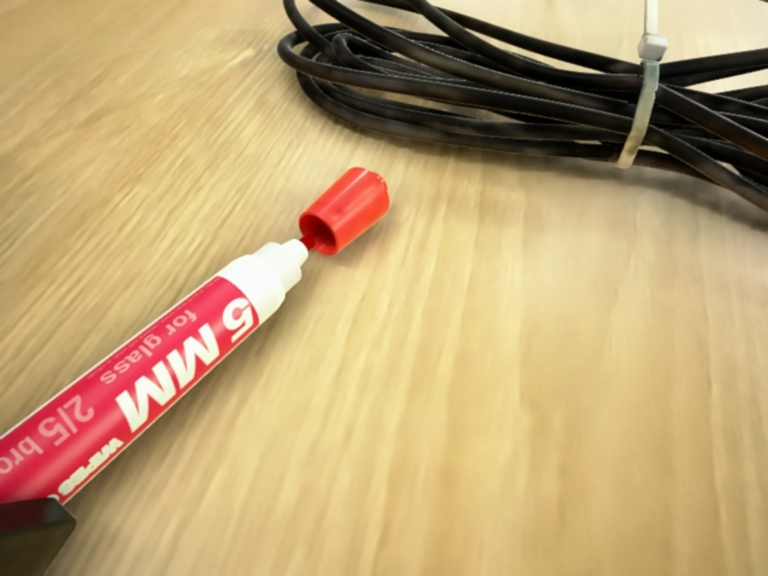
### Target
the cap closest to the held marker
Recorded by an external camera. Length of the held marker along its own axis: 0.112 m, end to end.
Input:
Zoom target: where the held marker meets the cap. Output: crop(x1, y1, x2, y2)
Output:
crop(220, 160, 370, 310)
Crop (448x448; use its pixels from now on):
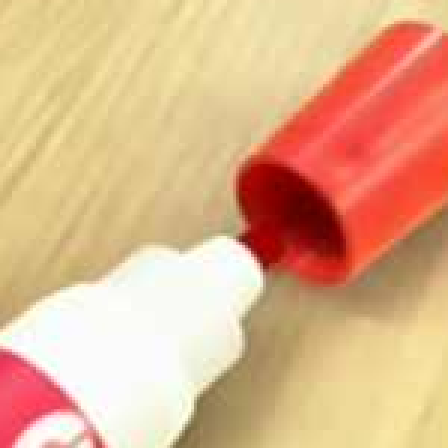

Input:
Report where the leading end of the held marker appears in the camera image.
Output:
(276, 221)

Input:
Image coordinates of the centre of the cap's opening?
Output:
(292, 222)

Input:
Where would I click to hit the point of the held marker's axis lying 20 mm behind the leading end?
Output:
(127, 344)

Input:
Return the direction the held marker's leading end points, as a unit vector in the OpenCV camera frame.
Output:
[0.57, -0.59, 0.57]

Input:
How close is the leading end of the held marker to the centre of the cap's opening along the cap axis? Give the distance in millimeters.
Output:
2.5 mm

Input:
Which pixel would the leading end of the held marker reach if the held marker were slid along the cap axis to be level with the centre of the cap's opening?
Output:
(294, 206)

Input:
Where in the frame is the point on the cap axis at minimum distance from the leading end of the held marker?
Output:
(275, 237)

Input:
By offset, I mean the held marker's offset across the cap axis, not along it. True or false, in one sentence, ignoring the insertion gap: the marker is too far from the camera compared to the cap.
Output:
False, it is not too far from the camera.

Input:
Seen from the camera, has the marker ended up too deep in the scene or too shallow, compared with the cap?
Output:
Too shallow
